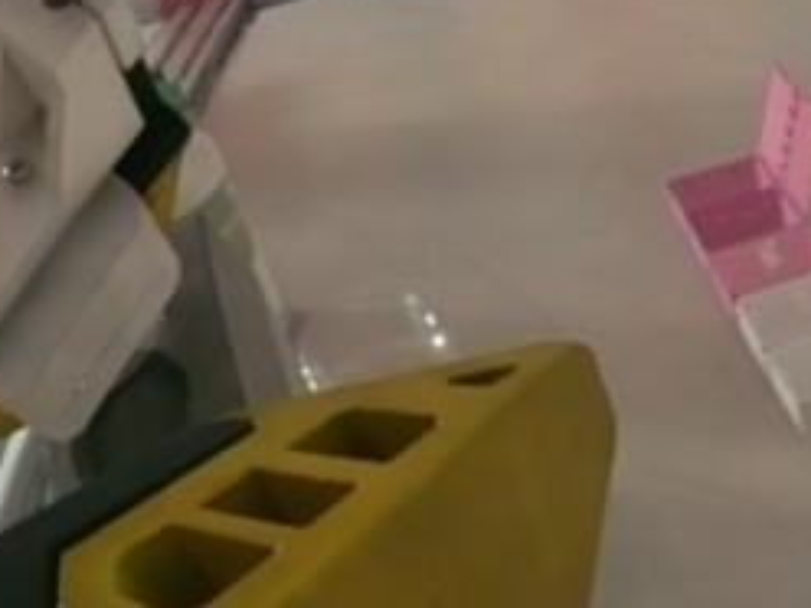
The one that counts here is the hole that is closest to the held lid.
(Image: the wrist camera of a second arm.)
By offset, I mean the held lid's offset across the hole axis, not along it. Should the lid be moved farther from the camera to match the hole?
No

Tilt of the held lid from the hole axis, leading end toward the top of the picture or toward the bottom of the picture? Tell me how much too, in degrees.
down, 1.9°

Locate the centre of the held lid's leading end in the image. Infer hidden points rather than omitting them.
(110, 331)

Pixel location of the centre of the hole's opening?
(127, 420)

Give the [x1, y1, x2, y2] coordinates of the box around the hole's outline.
[71, 347, 188, 498]

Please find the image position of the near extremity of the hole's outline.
(169, 456)

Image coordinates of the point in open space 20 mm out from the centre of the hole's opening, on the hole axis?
(75, 379)

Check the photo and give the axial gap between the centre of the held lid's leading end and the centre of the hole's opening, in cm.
0.3 cm

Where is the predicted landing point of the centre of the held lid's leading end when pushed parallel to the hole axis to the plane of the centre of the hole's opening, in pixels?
(117, 337)
